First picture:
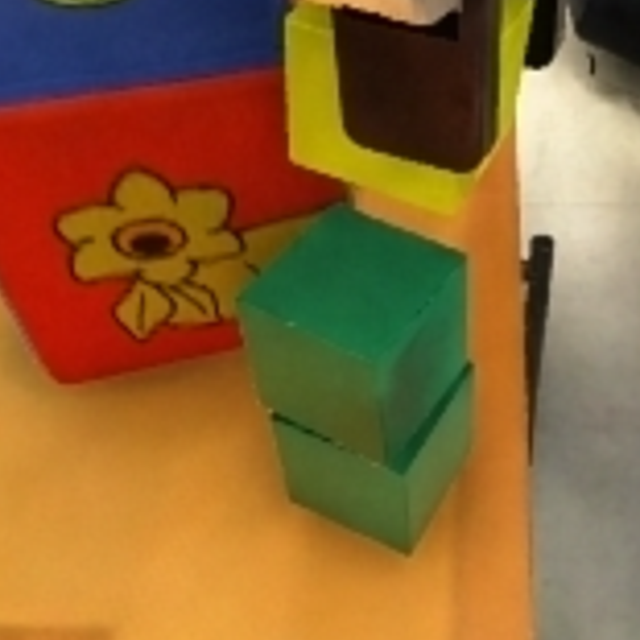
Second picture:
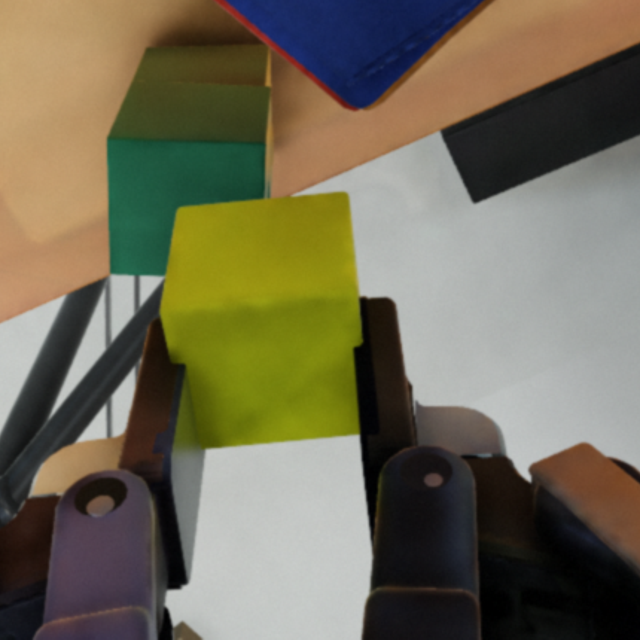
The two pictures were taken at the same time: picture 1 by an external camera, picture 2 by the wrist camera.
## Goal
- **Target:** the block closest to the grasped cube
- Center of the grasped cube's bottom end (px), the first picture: (406, 143)
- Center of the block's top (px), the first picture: (353, 273)
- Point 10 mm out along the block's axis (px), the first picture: (348, 230)
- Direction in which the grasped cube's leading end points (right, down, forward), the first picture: [-0.13, 0.72, 0.68]
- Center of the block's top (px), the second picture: (185, 211)
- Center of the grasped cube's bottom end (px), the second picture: (272, 265)
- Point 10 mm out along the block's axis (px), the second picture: (179, 238)
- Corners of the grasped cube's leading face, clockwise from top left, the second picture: (176, 204), (349, 188), (362, 322), (201, 337)
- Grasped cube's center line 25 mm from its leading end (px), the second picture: (271, 367)
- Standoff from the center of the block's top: 17 mm
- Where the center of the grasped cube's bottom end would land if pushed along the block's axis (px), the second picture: (275, 217)
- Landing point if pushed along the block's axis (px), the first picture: (410, 219)

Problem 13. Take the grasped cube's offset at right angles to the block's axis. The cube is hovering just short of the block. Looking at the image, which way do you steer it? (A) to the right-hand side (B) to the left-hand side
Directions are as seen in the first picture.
B

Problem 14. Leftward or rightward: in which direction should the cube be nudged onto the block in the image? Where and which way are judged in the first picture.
Leftward

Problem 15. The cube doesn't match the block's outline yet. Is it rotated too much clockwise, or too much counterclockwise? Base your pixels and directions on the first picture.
It's rotated too much counterclockwise.

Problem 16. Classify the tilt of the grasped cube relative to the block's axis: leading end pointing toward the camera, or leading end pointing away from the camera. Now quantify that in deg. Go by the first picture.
Away, 3°

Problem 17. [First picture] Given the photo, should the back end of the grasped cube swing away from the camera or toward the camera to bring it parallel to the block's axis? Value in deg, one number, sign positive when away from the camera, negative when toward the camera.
3

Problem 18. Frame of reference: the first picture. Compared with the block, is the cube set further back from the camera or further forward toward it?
Further back

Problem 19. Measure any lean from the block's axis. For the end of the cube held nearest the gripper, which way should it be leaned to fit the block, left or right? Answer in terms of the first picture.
left

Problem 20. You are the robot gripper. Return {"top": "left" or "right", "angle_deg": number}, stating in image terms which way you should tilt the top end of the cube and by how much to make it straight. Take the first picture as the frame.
{"top": "left", "angle_deg": 6}

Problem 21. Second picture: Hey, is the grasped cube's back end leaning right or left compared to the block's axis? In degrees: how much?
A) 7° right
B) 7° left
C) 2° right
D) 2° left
C

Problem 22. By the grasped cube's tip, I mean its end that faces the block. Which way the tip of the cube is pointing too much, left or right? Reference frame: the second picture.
It points too much to the left.

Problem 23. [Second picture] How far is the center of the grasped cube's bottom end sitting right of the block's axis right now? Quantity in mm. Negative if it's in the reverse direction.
17
